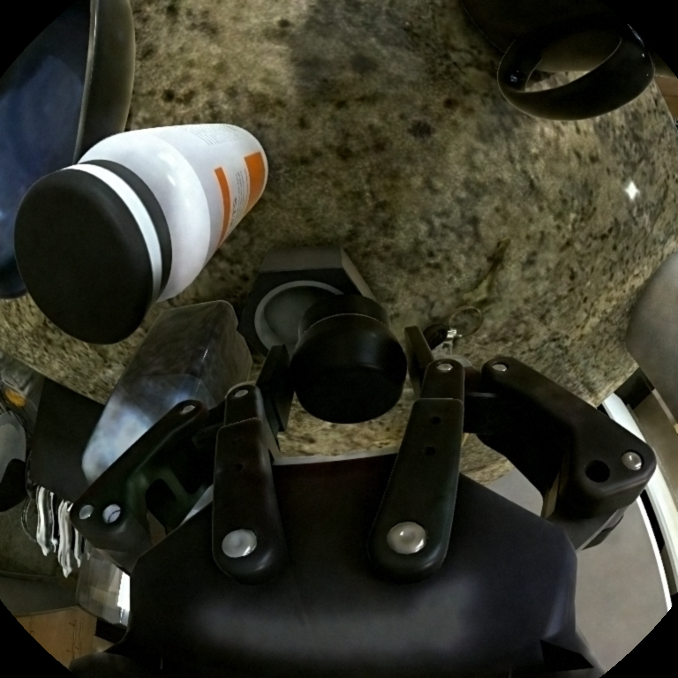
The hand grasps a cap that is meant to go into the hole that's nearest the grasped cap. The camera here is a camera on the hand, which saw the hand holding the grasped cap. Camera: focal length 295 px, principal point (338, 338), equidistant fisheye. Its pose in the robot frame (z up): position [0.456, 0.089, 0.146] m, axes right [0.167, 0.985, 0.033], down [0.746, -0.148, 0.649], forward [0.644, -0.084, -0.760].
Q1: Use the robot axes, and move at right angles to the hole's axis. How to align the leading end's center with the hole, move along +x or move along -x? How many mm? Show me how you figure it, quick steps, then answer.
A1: Move right ≈ -19.8 mm, along [0.20, 0.98, 0.00]
Move farther from the camera ≈ -0.7 mm, along [0.98, -0.20, 0.00]
x: -19.8 × 0.2 + -0.7 × 0.98 = -4.6 mm
Answer: 4.6 mm -x
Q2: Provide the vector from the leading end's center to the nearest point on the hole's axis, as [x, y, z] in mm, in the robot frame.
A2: [-4.6, -19.3, 0.0]
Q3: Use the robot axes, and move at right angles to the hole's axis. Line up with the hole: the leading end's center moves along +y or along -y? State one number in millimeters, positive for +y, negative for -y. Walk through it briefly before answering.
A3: Move right ≈ -19.8 mm, along [0.20, 0.98, 0.00]
Move farther from the camera ≈ -0.7 mm, along [0.98, -0.20, 0.00]
y: -19.8 × 0.98 + -0.7 × -0.2 = -19.3 mm
Answer: -19.3
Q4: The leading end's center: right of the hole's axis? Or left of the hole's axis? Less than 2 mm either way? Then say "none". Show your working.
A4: Leading end at (344, 331), hole at (306, 326)
Gap along the axis ≈ 2.8 mm
Pushed straight in, it lands at (344, 327)
Its miss has a component of 38.1 px right
Scale that way ≈ 1.92 px/mm
Offset = 38.1 / 1.92 = 19.8 mm
Answer: Right
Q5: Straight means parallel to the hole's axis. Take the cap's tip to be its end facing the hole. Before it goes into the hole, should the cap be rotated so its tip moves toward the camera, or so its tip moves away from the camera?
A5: It should be rotated so its tip moves away from the camera.
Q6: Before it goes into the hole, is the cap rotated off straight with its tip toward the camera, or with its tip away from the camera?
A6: It's rotated with its tip toward the camera.
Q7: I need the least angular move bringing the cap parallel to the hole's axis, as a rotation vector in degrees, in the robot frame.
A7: [0, -4, 0]
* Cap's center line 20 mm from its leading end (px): (347, 360)
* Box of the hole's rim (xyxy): [259, 285, 354, 360]
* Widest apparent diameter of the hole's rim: 94 px
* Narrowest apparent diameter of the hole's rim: 74 px
